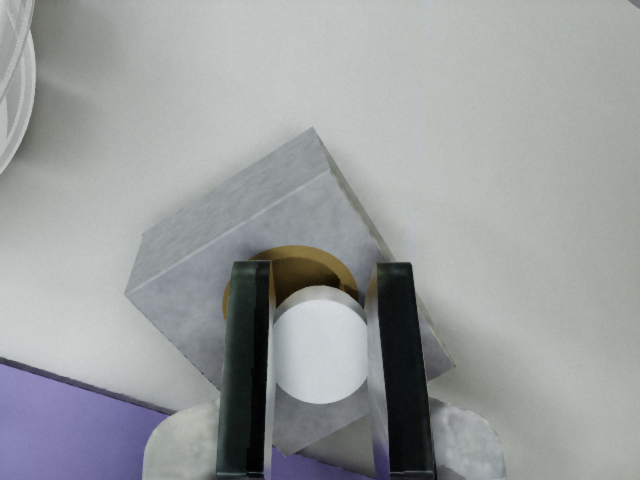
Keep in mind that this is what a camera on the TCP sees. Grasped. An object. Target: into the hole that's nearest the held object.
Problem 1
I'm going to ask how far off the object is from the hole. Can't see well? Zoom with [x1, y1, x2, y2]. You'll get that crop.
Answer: [140, 180, 440, 480]
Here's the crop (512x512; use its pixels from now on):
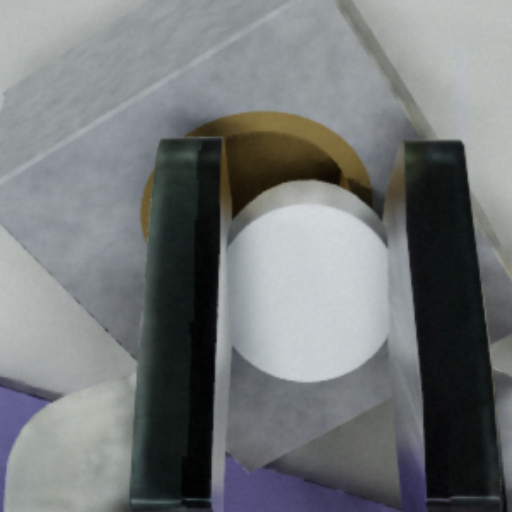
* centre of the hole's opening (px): [258, 213]
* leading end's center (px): [306, 258]
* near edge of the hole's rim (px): [242, 133]
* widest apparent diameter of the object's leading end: 163 px
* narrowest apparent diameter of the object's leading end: 156 px
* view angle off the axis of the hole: 35°
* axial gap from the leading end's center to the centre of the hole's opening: 5.5 mm
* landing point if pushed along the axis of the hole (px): [301, 233]
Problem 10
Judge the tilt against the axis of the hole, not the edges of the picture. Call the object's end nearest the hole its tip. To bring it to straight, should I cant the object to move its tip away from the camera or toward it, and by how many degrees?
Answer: Tip toward the camera, 21°
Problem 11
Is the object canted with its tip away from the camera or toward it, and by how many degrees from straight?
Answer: Tip away from the camera, 21°
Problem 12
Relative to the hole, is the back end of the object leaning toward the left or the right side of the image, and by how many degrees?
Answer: Toward the left side, 4 degrees
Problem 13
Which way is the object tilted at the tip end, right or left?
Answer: Right
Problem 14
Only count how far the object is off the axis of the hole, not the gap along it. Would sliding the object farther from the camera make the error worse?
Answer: Yes
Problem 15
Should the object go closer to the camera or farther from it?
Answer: Closer
